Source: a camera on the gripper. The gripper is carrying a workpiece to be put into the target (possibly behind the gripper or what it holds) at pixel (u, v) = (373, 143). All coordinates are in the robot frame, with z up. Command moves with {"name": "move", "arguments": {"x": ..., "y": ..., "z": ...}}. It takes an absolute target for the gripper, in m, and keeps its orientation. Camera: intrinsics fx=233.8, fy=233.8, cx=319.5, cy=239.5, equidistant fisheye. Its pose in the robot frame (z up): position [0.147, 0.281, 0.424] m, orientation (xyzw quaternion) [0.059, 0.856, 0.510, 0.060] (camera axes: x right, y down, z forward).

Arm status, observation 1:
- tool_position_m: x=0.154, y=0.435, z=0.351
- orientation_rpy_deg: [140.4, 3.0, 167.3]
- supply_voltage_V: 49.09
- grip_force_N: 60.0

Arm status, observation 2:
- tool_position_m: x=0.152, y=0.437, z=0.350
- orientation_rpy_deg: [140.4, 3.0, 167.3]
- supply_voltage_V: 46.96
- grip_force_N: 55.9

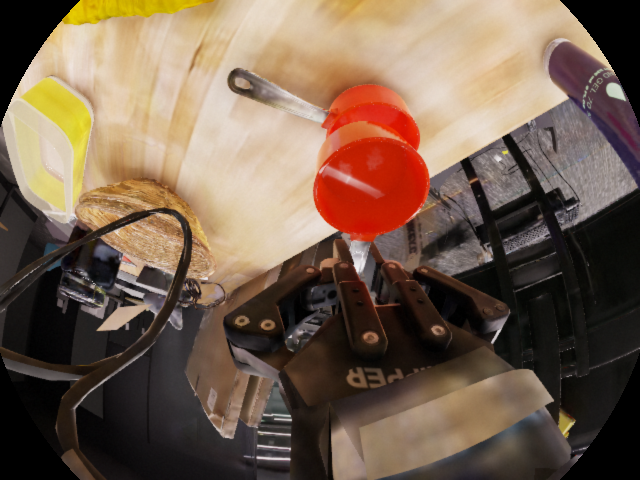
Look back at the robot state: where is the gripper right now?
x=0.152, y=0.437, z=0.350
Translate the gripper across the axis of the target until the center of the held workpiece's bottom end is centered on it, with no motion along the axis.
{"name": "move", "arguments": {"x": 0.142, "y": 0.448, "z": 0.350}}
